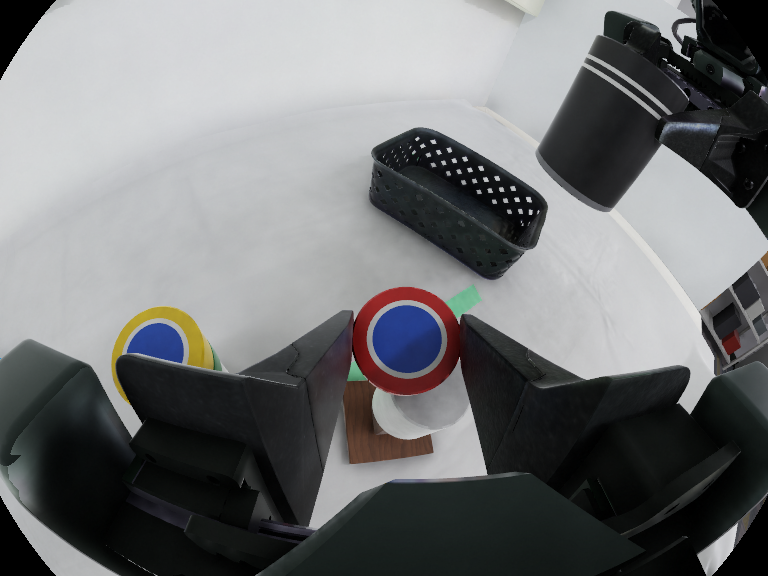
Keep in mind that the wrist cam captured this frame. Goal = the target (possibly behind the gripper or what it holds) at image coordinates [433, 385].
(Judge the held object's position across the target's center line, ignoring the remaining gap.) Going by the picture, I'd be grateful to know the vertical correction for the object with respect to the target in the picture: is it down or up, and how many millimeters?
Down, 11.5 mm

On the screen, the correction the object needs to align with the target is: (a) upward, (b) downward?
(b) downward

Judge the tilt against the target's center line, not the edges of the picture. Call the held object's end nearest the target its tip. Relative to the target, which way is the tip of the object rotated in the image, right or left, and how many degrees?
Right, 11 degrees

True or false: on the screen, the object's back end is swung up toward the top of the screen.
False

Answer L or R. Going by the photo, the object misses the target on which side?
L

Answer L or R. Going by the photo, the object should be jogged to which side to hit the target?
R
